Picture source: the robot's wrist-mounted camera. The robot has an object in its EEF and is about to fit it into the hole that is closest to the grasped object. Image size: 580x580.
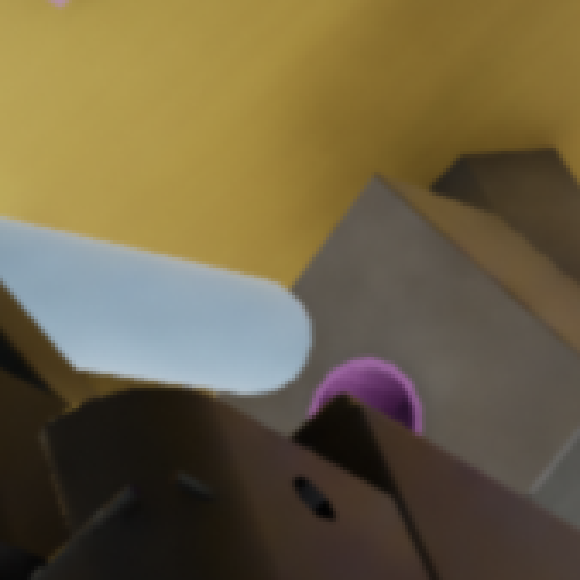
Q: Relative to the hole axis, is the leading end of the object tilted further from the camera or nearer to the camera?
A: further
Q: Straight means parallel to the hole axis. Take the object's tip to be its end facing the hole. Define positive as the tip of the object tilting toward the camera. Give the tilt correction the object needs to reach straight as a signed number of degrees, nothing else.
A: 3
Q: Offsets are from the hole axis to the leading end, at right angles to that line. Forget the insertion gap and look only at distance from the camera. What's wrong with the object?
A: Too close to the camera.
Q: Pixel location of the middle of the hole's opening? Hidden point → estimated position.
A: (364, 422)
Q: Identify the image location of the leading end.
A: (268, 338)
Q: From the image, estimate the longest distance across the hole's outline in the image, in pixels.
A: 116
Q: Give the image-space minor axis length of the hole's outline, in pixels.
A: 99
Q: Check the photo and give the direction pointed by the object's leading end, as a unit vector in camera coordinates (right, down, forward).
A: [0.56, 0.14, 0.82]
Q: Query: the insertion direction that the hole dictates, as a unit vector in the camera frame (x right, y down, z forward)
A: [0.60, 0.17, 0.78]
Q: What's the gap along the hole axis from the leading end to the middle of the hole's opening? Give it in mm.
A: 34 mm
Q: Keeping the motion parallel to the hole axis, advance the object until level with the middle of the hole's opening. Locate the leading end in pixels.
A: (418, 375)
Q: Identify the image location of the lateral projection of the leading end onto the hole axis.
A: (210, 391)
